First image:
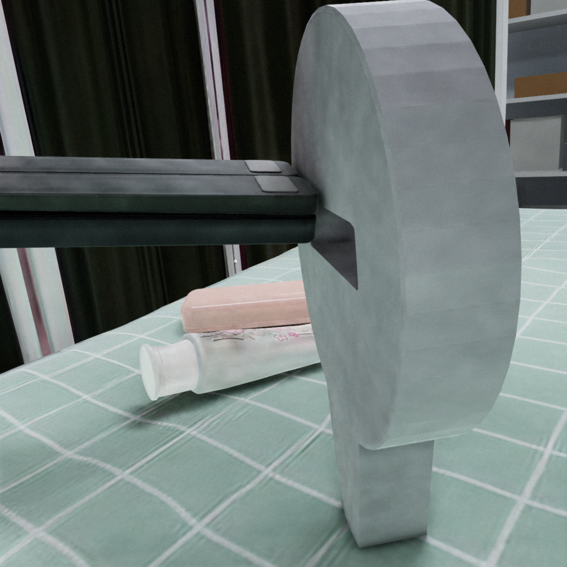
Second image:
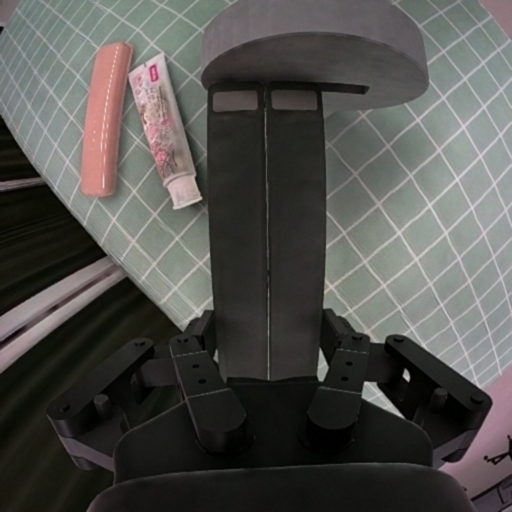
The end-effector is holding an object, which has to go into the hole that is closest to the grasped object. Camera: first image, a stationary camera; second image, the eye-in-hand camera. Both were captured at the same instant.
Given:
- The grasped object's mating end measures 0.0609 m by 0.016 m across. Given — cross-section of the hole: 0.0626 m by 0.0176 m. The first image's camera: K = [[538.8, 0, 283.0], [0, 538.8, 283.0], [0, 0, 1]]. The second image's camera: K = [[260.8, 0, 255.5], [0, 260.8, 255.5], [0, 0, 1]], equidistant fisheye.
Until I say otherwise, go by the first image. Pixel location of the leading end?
(301, 196)

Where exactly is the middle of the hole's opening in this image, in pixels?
(328, 237)

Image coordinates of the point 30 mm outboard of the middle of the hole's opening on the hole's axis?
(232, 248)

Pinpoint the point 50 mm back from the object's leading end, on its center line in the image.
(157, 195)

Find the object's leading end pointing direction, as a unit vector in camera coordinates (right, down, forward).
[0.98, -0.02, 0.17]

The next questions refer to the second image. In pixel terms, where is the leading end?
(264, 85)

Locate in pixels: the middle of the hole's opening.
(315, 86)

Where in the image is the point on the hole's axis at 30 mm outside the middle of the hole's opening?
(316, 135)

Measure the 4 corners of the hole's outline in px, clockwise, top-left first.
(259, 82), (371, 86), (364, 94), (263, 91)

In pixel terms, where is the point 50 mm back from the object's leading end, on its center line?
(266, 172)

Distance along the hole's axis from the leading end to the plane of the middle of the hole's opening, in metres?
0.0026 m

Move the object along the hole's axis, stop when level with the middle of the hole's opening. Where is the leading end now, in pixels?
(264, 81)

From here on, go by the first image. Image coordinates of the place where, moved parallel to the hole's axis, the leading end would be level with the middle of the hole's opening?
(308, 196)

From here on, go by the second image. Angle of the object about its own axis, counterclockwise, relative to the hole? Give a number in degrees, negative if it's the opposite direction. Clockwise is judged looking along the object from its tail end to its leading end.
-8

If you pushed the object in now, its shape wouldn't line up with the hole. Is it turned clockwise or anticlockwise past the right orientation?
It's turned clockwise past it.

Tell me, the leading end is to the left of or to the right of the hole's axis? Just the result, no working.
Left

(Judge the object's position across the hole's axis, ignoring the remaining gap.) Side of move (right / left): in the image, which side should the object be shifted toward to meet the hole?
Right

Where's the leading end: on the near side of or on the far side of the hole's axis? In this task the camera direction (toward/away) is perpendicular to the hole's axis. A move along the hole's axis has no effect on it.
Near side

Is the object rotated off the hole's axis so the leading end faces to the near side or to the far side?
Far side

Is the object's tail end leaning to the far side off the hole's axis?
No

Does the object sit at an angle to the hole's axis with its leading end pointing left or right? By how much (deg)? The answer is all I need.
Left, 1 degree

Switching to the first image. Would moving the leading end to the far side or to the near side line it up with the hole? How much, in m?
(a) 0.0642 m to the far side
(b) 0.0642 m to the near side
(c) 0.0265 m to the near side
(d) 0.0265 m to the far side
c

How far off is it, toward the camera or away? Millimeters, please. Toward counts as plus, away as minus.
-26.5 mm

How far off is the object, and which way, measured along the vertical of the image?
14.2 mm toward the top
